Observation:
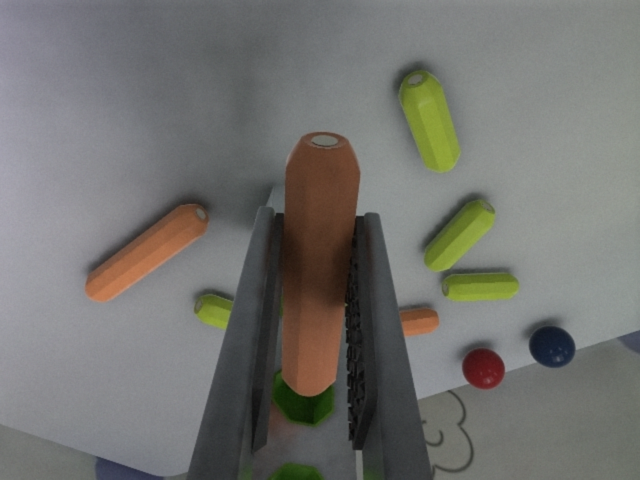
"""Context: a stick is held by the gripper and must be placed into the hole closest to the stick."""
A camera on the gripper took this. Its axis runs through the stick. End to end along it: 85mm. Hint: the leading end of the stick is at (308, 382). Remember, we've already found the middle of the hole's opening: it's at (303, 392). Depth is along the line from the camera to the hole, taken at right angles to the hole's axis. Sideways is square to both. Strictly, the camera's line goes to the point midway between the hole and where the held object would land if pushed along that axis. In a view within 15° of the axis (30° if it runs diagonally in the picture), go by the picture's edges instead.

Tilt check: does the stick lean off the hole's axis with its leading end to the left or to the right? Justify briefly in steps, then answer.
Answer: Leading end at (308, 382)
50 mm back along its center line: (316, 262)
If it were straight, that would be at (374, 291)
The difference has a component of 64.5 px to the left
At about 3.81 px/mm, that's 64.5 / 3.81 = 16.9 mm
Its rear end leans asin(16.9 / 50) = 20° that way, so its leading end points to the right
=> Right

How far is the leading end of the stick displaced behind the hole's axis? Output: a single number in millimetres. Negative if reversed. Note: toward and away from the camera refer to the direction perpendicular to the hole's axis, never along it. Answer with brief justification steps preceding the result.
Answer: Leading end at (308, 382), hole at (303, 392)
Gap along the axis ≈ 4.1 mm
Pushed straight in, it lands at (303, 388)
Its miss has a component of 3.4 px away from the viewer
Scale that way ≈ 2.6 px/mm
Offset = 3.4 / 2.6 = 1.3 mm
=> 1.3
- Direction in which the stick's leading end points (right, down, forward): [-0.06, 0.82, 0.57]
